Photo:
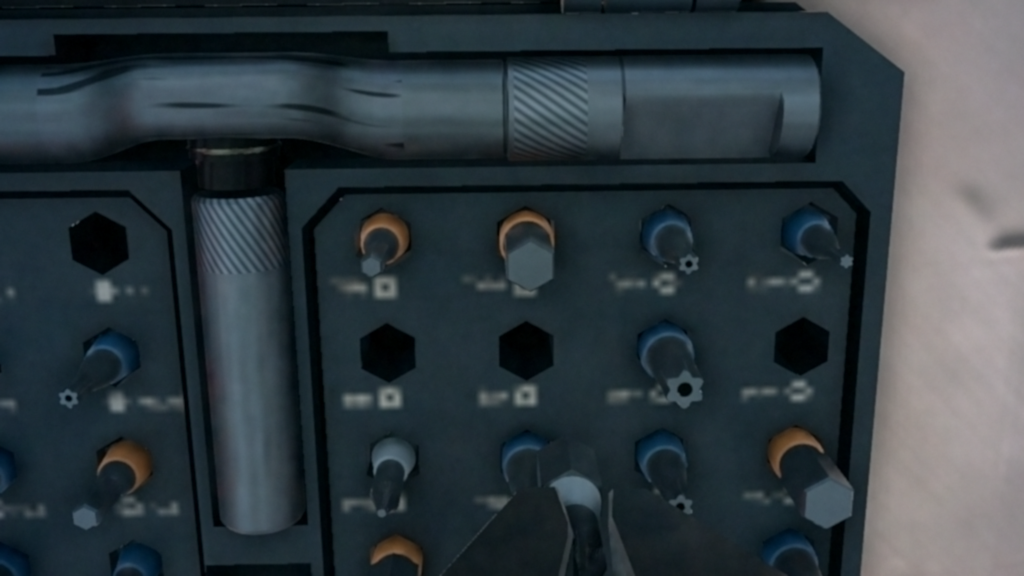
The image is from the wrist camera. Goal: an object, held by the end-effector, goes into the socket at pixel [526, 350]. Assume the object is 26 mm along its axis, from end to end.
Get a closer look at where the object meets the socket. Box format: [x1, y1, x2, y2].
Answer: [310, 146, 740, 576]
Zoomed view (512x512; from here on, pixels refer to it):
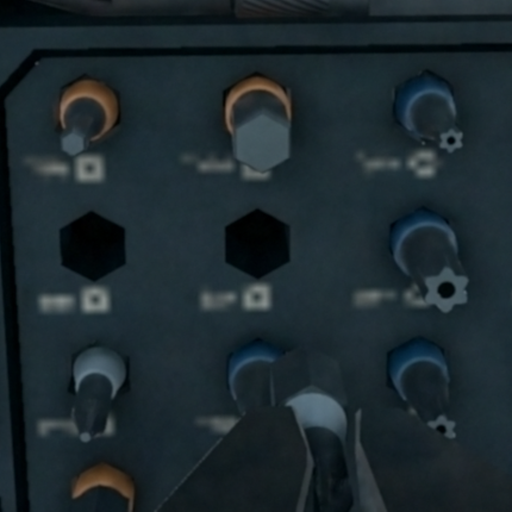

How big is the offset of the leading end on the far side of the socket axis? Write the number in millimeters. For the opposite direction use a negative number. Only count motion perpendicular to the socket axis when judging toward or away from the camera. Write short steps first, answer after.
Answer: Leading end at (303, 376), socket at (258, 243)
Gap along the axis ≈ 19.2 mm
Pushed straight in, it lands at (291, 302)
Its miss has a component of 62.9 px further from the camera
Scale that way ≈ 8.6 px/mm
Offset = 62.9 / 8.6 = 7.3 mm
Answer: 7.3

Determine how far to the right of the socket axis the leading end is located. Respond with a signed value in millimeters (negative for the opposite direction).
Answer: 2.8

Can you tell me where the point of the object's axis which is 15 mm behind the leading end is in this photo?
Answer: (316, 454)

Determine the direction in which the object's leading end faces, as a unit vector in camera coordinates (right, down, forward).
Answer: [-0.02, -0.27, 0.96]

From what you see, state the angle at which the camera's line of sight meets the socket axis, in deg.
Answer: 19 deg
